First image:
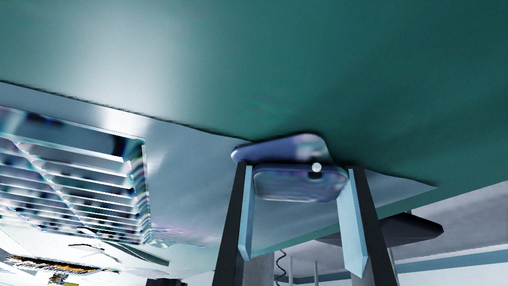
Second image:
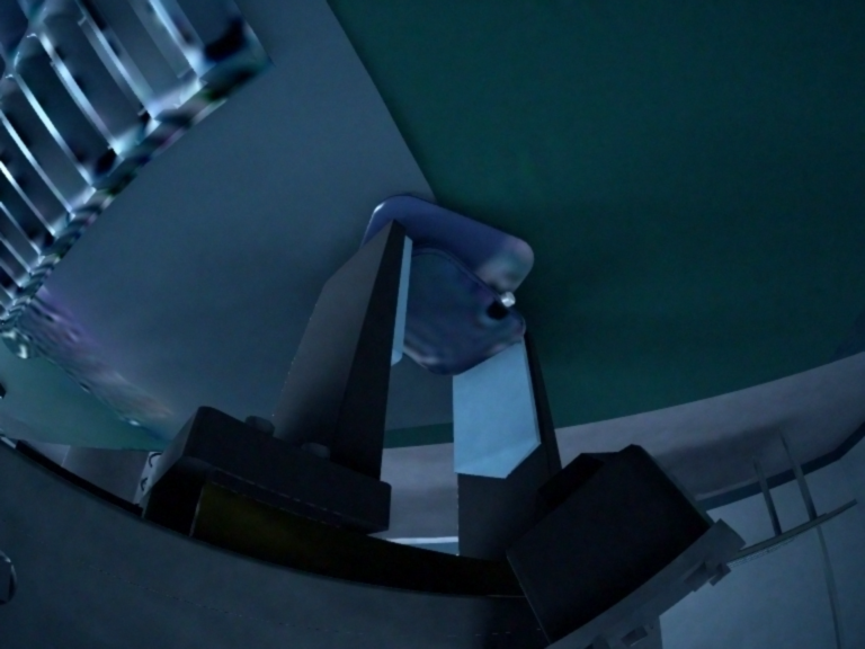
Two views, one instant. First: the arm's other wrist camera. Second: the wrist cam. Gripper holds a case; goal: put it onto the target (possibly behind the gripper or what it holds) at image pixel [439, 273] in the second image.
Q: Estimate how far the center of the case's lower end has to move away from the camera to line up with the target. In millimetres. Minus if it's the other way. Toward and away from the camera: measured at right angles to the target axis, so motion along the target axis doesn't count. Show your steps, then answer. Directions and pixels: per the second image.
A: The second image: leading end at [442, 308], target at [439, 273]
The first image: leading end at [297, 177], target at [282, 164]
Let g be the gap along the axis, d the offset away from the second image's camera, and s the offset to the right in the second image
s ≈ 0.8 mm
In the second image it looks 10.1 mm out along the axis: 0.63 g + 0.78 d = 10.1
In the first image it looks 7.4 mm across the axis (right is positive): 0.7 d + 0.71 s = 7.4
Solving: g = 3.9 mm, d = 9.8 mm
Answer: -9.8
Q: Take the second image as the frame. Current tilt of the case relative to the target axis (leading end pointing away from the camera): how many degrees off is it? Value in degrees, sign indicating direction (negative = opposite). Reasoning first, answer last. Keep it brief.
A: If it were straight, the case would be seen about 44° from end-on
It's seen about 44° from end-on
Its back end leans 44 - 44 = 0°
Answer: 0
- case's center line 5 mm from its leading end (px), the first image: [297, 186]
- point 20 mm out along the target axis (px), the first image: [282, 202]
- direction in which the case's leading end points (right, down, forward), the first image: [0.08, -0.82, 0.57]
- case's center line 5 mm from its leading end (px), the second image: [442, 321]
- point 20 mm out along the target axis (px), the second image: [440, 325]
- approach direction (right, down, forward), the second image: [0.01, -0.72, 0.69]
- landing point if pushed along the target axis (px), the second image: [442, 299]
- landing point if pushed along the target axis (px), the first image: [296, 171]
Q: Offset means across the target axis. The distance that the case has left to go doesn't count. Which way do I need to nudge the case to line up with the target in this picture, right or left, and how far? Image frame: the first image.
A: Left, 7.2 mm
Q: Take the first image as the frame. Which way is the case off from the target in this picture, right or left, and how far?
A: Right, 7.2 mm
